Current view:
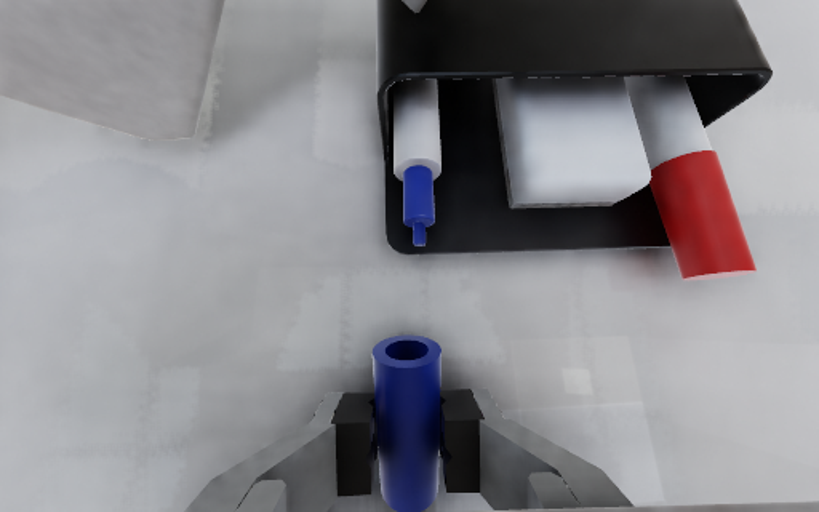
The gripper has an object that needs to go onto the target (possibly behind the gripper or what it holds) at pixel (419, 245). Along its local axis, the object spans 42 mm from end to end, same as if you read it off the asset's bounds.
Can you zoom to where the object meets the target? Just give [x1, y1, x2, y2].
[210, 142, 580, 512]
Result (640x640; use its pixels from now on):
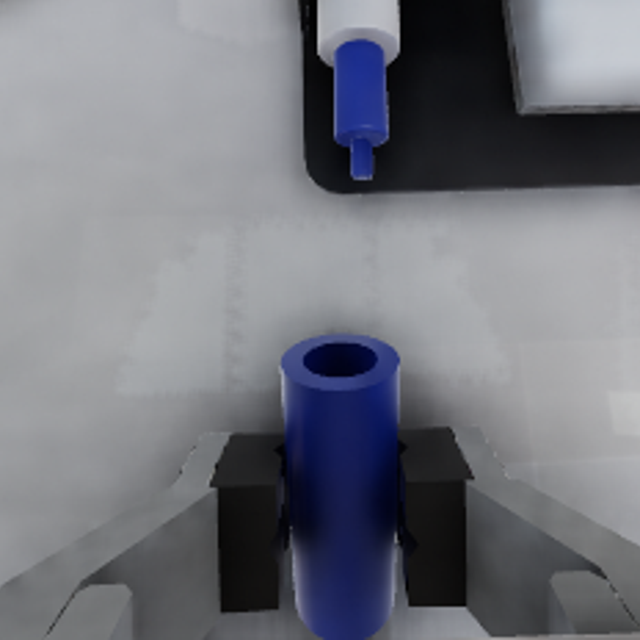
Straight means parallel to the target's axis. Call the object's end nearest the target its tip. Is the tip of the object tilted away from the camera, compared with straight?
No
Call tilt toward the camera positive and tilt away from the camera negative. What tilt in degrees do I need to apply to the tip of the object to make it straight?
-22.2°
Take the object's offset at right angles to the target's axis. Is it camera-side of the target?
Yes.
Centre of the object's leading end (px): [340, 358]
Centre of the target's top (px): [362, 178]
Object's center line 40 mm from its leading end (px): [344, 581]
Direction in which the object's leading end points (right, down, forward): [-0.02, -0.99, -0.13]
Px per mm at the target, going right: 5.1
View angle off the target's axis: 73.1 deg
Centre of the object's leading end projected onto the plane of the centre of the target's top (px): [335, 163]
